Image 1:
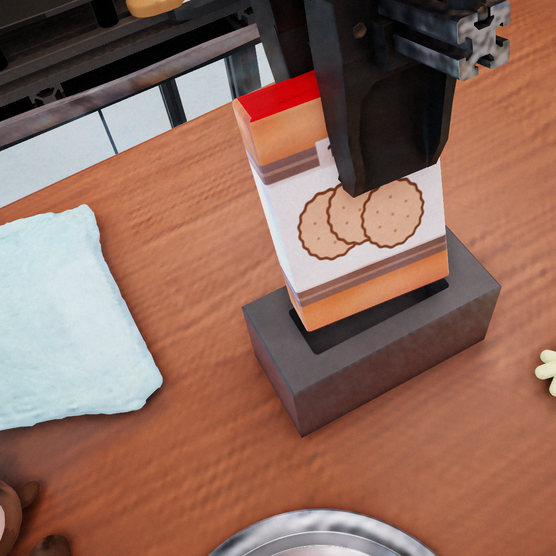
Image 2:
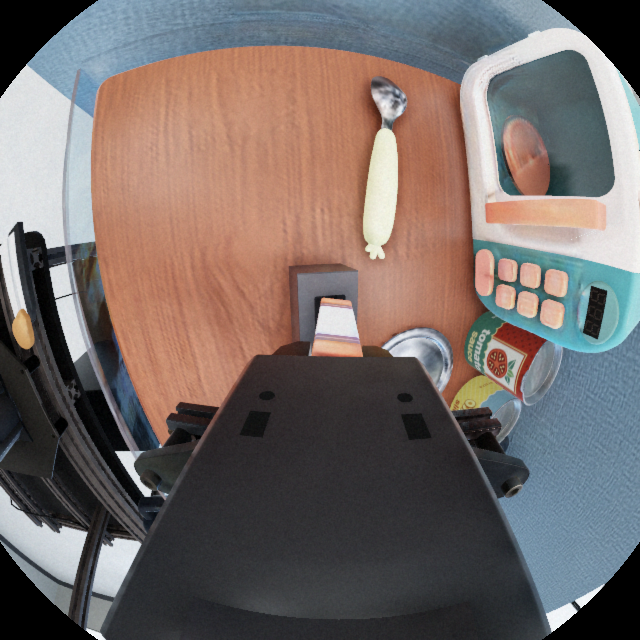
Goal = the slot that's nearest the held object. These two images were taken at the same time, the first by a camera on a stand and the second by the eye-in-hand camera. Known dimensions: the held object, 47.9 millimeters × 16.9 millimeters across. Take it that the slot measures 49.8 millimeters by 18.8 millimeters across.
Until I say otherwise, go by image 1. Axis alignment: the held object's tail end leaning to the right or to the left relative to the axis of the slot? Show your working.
Leading end at [369, 290]
30 mm back along its center line: [354, 213]
If it were straight, that would be at [370, 231]
The difference has a component of 16.7 px to the left
At about 3.57 px/mm, that's 16.7 / 3.57 = 4.7 mm
Its tail end leans asin(4.7 / 30) = 9° that way, so its leading end points to the right
Answer: left
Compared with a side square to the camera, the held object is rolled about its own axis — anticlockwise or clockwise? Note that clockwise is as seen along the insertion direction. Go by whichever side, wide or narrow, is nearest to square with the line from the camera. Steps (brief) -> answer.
Across its leading end, its midline runs from [299, 318] to [437, 262]
Square to the camera, that would run from [295, 303] to [445, 276]
So it's rolled about 17° anticlockwise
Answer: anticlockwise
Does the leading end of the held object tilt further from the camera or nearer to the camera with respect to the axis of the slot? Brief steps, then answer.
If it were straight, the held object would be seen about 33° from end-on
It's seen about 48° from end-on
Its tail end leans 48 - 33 = 15° further from the camera, so its leading end points nearer to the camera
Answer: nearer
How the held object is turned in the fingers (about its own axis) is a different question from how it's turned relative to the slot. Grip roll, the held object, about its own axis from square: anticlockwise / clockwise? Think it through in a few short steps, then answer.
Across its leading end, its midline runs from [299, 318] to [437, 262]
Square in the fingers, that would run from [302, 323] to [433, 258]
So it's rolled about 6° clockwise
Answer: clockwise
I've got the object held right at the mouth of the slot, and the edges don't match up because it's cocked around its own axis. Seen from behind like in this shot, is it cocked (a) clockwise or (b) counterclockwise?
a
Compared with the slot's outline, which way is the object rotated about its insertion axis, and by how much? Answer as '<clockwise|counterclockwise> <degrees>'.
clockwise 7
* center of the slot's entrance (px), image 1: [368, 298]
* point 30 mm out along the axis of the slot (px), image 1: [370, 241]
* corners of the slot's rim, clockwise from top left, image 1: [287, 311], [417, 246], [450, 286], [315, 356]
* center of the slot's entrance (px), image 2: [330, 335]
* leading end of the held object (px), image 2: [331, 337]
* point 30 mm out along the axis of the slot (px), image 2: [346, 357]
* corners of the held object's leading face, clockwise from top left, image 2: [321, 296], [351, 300], [340, 373], [313, 370]
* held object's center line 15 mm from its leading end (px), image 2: [331, 348]
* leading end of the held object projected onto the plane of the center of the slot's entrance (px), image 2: [329, 335]
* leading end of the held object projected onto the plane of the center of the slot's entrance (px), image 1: [368, 297]
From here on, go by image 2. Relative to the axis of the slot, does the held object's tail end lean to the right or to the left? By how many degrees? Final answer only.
17° left
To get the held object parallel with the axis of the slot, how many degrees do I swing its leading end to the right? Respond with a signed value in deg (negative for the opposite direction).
-17
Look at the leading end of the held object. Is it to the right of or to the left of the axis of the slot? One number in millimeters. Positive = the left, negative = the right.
0.4
